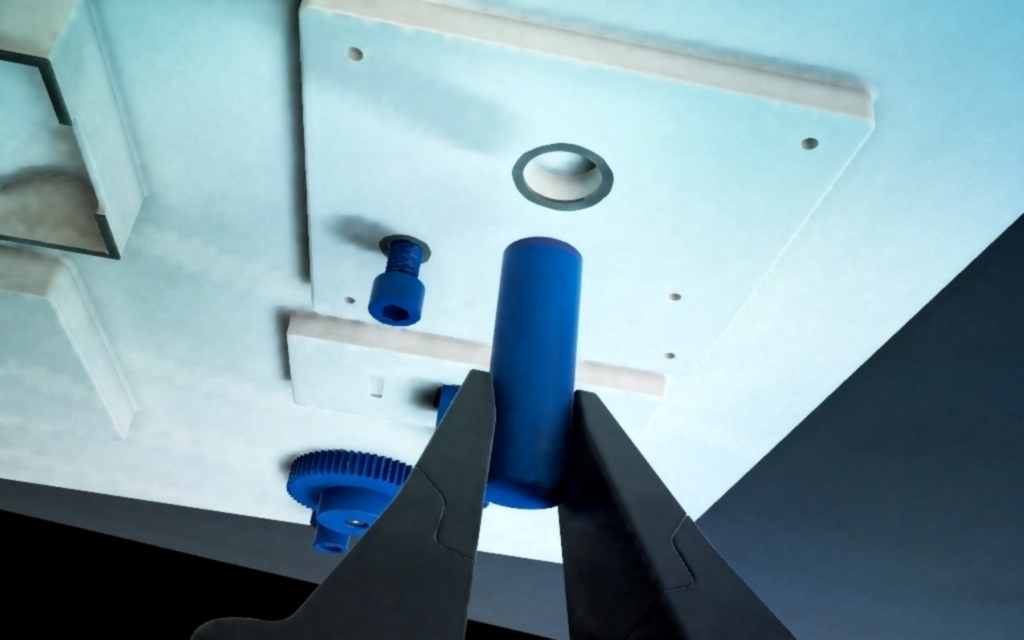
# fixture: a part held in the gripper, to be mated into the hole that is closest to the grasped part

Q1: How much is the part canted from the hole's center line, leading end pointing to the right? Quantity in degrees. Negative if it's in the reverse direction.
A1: 0

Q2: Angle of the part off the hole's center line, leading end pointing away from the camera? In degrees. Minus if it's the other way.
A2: -3

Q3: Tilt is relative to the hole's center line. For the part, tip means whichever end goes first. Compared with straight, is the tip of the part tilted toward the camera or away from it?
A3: The tip is tilted 3° toward the camera.

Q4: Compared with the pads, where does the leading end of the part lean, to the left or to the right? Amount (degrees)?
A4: 0°

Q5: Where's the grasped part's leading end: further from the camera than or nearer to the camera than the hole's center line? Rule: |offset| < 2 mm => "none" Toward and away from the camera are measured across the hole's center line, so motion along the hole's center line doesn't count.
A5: nearer

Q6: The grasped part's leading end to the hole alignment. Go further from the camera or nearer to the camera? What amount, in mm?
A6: 3.4 mm further
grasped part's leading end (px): [543, 257]
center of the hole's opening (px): [562, 178]
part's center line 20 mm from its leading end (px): [534, 346]
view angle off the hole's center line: 50°
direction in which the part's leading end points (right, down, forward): [0.10, -0.87, 0.48]
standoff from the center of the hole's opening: 23.6 mm
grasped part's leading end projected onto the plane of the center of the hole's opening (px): [552, 167]
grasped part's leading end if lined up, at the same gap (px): [553, 268]
